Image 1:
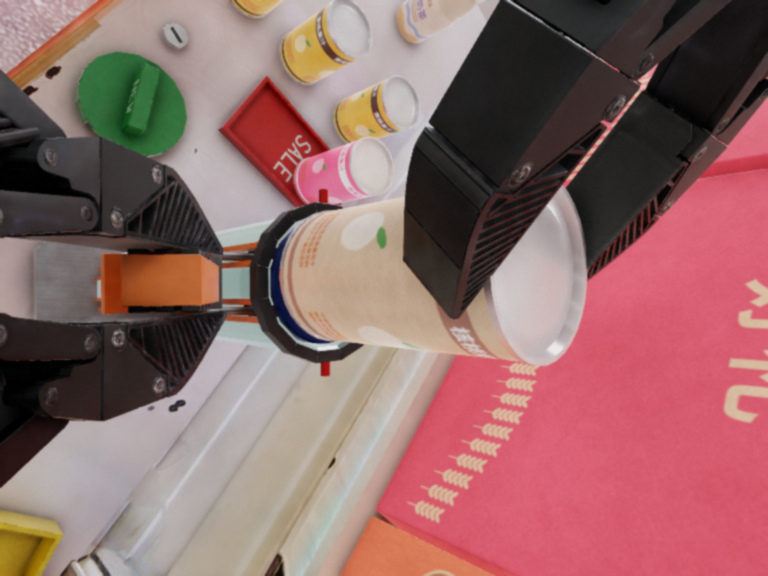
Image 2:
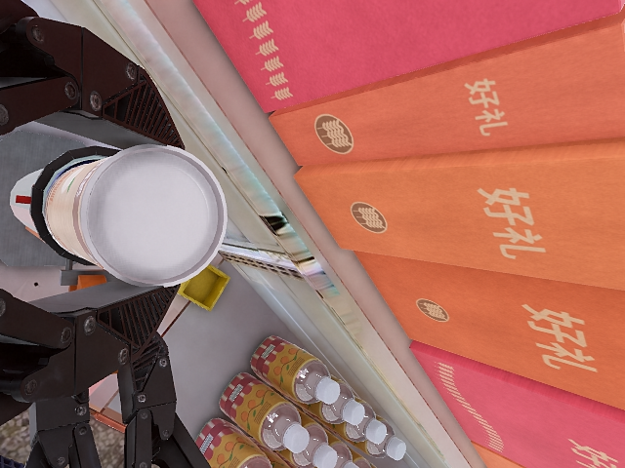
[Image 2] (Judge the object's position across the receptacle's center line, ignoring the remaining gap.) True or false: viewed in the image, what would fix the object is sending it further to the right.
True
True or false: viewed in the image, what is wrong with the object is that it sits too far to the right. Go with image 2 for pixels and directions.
False
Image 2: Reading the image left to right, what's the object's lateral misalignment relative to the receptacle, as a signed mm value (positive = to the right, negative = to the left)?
-3.2 mm
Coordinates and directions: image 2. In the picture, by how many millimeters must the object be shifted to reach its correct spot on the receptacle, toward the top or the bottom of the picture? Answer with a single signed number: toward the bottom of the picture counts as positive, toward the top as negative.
-3.0 mm
